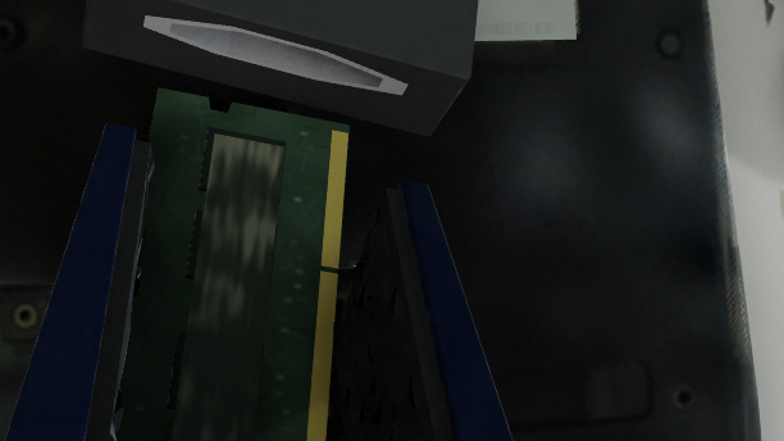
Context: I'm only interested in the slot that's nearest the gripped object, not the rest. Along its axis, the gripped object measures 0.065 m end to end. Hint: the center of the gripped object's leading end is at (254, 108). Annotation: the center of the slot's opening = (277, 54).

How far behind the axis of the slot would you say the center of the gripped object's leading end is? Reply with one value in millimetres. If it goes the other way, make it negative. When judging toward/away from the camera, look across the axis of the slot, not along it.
+2.0
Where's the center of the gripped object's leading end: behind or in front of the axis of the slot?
behind
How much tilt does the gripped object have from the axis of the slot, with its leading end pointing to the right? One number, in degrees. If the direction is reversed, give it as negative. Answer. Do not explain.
-3.9
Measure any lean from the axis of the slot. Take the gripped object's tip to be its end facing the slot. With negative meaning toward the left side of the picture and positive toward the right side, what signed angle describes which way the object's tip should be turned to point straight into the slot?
+3.9°
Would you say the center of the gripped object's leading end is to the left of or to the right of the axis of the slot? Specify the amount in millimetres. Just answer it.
left, 1.8 mm
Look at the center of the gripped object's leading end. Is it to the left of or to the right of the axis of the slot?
left
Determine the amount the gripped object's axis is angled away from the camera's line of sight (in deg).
57.7 degrees
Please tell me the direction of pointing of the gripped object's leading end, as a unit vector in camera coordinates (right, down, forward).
[0.07, -0.86, 0.50]
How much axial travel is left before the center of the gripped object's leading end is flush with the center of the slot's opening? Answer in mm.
8.9 mm
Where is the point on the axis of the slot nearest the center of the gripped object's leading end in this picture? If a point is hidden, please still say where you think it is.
(267, 104)
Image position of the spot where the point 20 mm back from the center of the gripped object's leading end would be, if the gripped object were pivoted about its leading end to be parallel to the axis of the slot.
(230, 228)
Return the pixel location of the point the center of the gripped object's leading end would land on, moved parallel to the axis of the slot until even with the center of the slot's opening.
(264, 59)
